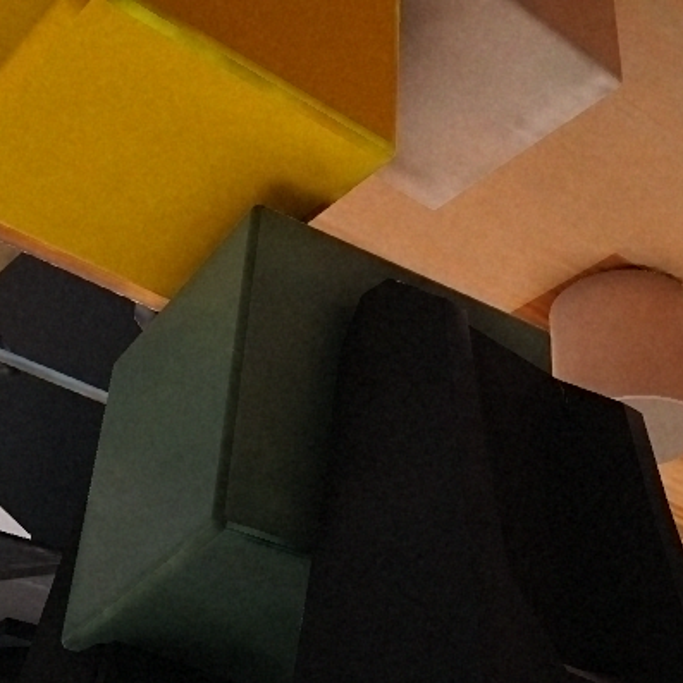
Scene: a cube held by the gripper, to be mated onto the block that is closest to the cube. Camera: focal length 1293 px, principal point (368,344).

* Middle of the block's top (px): (422,88)
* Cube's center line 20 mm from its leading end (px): (309,545)
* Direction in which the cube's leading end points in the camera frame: [0.05, -0.82, 0.57]
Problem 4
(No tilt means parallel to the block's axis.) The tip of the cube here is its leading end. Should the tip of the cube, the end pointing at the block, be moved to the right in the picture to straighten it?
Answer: No
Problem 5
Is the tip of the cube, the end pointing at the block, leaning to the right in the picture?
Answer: Yes
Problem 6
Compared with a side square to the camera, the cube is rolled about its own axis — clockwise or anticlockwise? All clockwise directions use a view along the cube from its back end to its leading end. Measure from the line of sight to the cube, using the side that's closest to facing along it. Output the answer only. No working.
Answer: Clockwise
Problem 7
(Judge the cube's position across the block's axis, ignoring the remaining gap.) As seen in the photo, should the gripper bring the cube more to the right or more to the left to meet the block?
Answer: It should bring it more to the right.
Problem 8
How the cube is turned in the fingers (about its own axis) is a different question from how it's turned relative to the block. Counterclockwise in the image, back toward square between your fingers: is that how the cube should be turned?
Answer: No
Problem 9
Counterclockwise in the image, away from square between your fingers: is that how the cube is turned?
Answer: Yes
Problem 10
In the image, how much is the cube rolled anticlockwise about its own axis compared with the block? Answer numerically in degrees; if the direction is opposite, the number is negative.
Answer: 9
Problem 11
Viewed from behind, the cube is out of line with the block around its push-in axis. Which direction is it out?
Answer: Counterclockwise
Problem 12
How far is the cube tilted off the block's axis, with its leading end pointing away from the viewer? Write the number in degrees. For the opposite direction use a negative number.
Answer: 2
